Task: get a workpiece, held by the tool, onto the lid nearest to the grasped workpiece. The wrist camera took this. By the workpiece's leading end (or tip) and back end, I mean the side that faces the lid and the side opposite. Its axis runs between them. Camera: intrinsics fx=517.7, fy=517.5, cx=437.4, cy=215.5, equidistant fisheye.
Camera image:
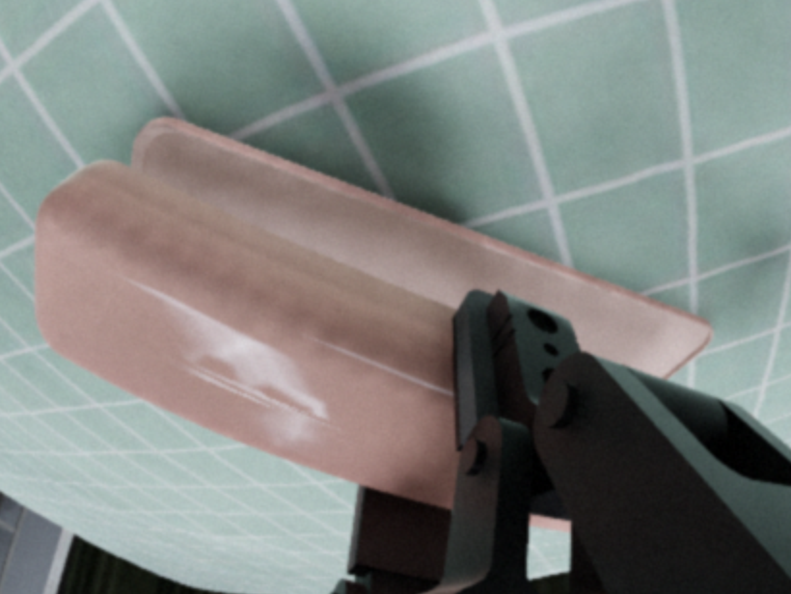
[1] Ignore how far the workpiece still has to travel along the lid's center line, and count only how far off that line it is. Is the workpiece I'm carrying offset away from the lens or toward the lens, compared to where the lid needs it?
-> It's offset toward the lens.
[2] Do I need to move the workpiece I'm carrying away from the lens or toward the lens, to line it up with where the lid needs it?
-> I need to move it away from the lens.
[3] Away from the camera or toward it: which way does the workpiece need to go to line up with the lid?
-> away
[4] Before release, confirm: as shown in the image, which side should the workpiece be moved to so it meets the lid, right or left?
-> Right
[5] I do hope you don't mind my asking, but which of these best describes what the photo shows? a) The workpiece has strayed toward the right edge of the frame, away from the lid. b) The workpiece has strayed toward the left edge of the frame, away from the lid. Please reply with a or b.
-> b
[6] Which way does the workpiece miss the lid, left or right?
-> left
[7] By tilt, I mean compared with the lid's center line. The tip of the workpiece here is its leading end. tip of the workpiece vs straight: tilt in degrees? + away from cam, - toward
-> +13°
